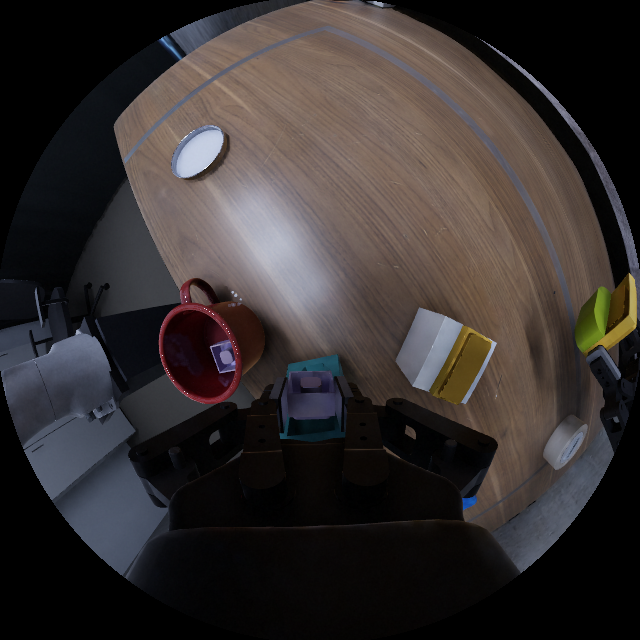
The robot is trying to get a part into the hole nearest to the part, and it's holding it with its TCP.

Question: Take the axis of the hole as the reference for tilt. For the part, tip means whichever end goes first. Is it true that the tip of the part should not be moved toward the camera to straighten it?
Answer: Yes
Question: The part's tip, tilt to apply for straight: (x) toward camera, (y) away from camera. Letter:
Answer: y
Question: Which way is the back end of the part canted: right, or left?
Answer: It's canted right.
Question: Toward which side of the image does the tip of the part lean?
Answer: Left
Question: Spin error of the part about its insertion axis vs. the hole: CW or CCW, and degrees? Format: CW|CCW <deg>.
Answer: CCW 5
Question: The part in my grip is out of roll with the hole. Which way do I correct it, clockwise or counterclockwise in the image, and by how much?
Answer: Clockwise, by 5°.
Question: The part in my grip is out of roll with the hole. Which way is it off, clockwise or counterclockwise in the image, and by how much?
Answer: Counterclockwise, by 5°.
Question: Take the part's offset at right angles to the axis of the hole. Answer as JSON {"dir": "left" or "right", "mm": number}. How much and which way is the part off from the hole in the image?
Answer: {"dir": "right", "mm": 2.4}
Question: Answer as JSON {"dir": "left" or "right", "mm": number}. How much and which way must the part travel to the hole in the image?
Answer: {"dir": "left", "mm": 2.4}
